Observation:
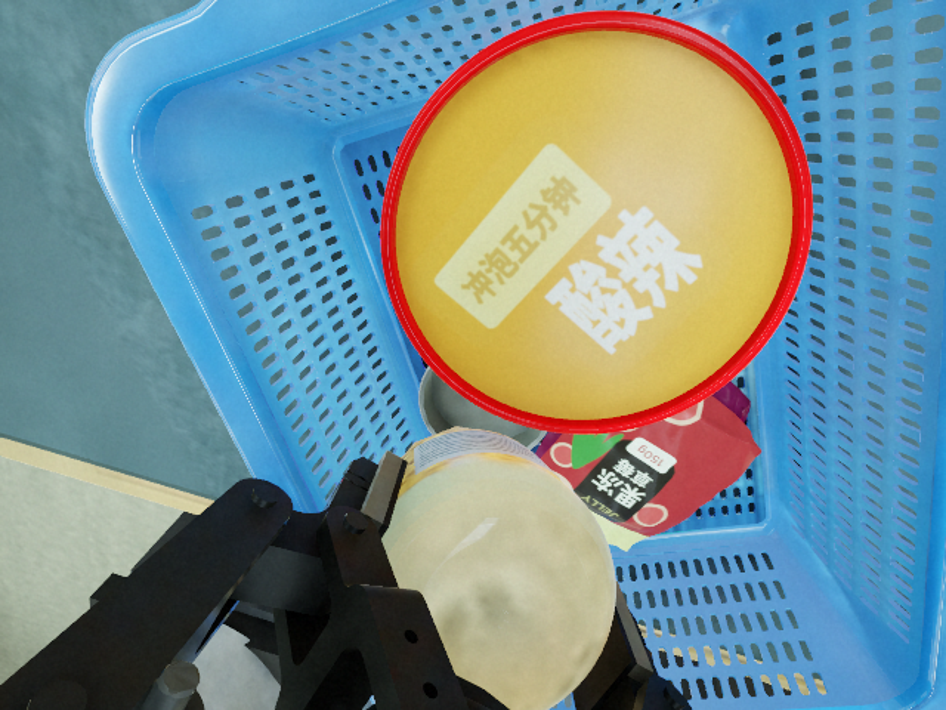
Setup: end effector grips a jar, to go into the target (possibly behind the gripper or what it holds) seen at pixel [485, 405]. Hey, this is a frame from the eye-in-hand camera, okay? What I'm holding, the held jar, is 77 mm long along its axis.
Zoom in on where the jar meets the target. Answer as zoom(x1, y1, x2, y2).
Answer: zoom(240, 190, 760, 710)
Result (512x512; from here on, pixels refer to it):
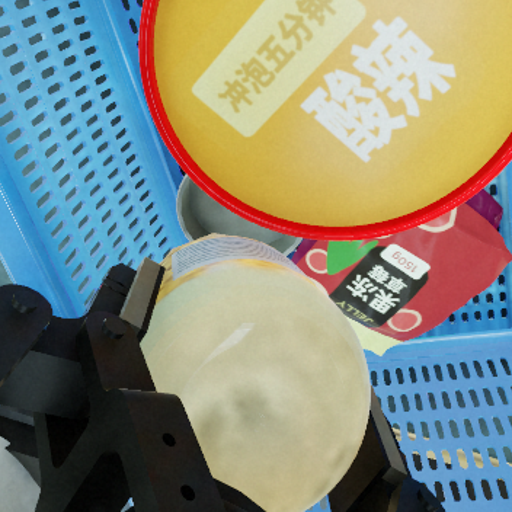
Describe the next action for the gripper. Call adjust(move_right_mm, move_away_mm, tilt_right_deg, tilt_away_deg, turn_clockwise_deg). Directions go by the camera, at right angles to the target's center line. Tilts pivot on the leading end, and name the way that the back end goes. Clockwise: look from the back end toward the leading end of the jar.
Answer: adjust(-0.3, 0.2, -10, 25, 0)
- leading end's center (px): [220, 314]
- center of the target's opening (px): [241, 212]
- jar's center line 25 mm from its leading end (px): [228, 339]
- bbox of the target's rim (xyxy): [180, 155, 304, 264]
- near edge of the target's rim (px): [253, 156]
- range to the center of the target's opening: 27.3 cm
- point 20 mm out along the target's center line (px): [237, 233]
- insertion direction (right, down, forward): [0.13, -0.41, 0.90]
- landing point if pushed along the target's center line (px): [242, 212]
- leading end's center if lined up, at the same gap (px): [219, 315]
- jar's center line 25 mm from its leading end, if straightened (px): [210, 364]
